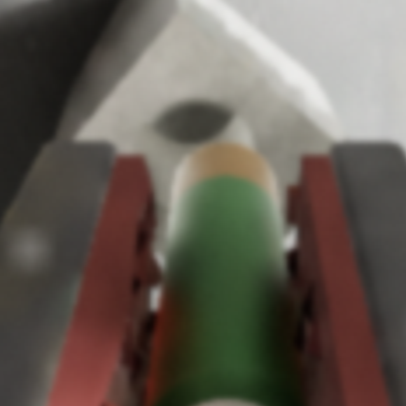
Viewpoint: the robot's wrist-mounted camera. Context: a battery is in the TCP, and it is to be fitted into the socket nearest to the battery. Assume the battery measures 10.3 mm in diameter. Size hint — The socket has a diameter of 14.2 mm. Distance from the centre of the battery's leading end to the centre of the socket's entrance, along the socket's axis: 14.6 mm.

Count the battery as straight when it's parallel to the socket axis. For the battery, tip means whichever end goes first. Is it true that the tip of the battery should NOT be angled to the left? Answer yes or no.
no
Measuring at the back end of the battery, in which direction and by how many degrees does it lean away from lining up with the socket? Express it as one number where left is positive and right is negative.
+3.2°
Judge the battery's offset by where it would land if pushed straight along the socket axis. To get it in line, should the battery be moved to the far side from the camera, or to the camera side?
To the far side from the camera, 1.8 mm.
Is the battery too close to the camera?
Yes.
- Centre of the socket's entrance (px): (194, 157)
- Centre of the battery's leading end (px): (224, 184)
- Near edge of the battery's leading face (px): (218, 138)
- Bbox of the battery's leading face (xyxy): [175, 138, 273, 229]
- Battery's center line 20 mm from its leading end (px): (225, 271)
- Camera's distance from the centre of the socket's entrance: 11.3 cm
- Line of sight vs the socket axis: 19.2 deg
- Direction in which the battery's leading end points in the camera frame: [0.01, -0.34, 0.94]
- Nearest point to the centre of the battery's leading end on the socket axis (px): (198, 204)
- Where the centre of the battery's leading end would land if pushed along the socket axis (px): (217, 140)
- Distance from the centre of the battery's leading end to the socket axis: 3.4 mm
